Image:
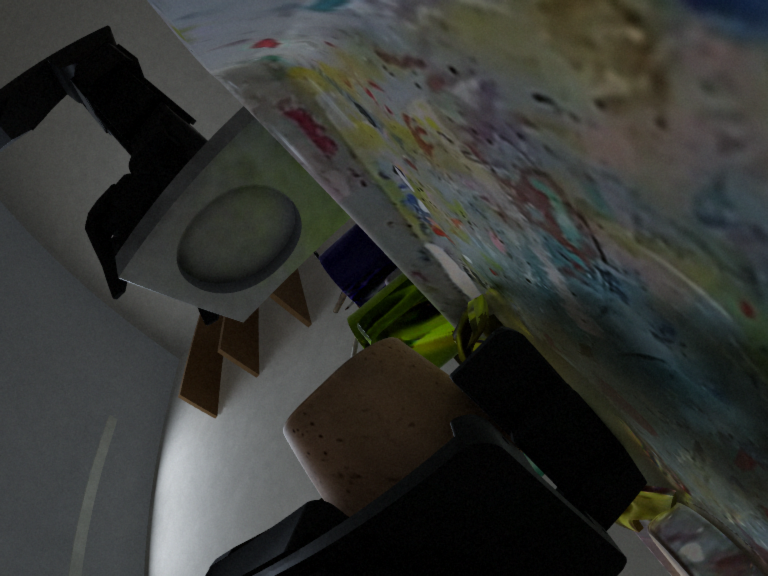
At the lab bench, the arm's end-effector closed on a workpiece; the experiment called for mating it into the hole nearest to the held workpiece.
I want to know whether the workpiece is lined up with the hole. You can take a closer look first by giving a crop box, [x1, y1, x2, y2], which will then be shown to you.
[60, 146, 490, 576]
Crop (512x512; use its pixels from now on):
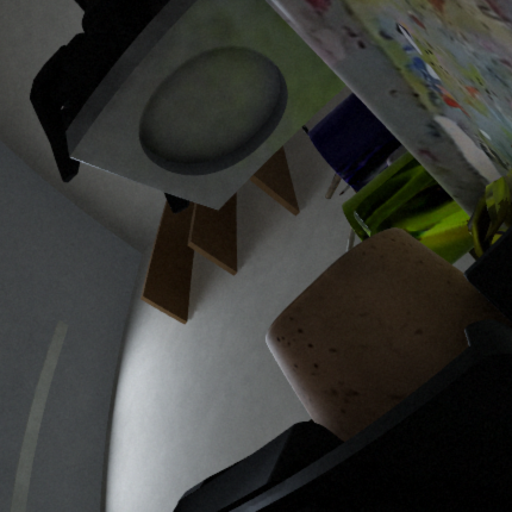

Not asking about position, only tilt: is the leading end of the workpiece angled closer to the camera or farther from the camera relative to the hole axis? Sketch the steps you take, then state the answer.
If it were straight, the workpiece would be seen about 73° from end-on
It's seen about 79° from end-on
Its rear end leans 79 - 73 = 6° farther from the camera, so its leading end points closer to the camera
Answer: Closer

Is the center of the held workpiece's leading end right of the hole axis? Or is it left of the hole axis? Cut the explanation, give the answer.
Right

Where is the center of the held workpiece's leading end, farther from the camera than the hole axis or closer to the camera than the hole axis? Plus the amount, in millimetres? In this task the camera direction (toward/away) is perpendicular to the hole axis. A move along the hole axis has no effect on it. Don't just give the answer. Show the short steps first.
Leading end at [335, 285], hole at [217, 117]
Gap along the axis ≈ 107.0 mm
Pushed straight in, it lands at [232, 128]
Its miss has a component of 17.7 px farther from the camera
Scale that way ≈ 1.25 px/mm
Offset = 17.7 / 1.25 = 14.2 mm
Answer: Farther, 14.2 mm

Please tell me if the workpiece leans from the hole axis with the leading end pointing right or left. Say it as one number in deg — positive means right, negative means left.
-6

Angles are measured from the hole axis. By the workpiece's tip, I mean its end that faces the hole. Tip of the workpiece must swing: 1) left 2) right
2
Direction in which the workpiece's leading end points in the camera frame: [-0.68, -0.67, 0.31]
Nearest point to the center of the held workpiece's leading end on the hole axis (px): [321, 282]
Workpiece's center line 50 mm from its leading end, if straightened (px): [405, 378]
